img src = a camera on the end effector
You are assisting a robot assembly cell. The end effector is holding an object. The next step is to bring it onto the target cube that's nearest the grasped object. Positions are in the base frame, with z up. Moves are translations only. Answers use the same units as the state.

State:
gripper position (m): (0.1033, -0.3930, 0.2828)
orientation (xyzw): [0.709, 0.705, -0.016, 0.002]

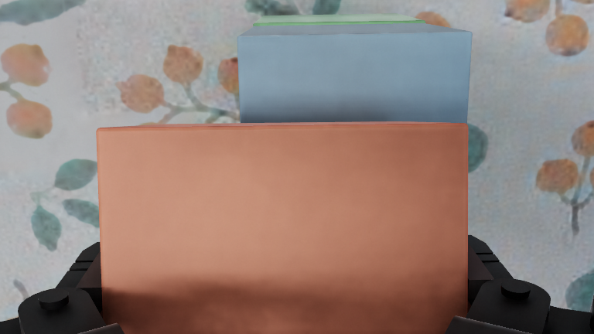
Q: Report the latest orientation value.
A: [0.709, 0.705, -0.016, 0.002]
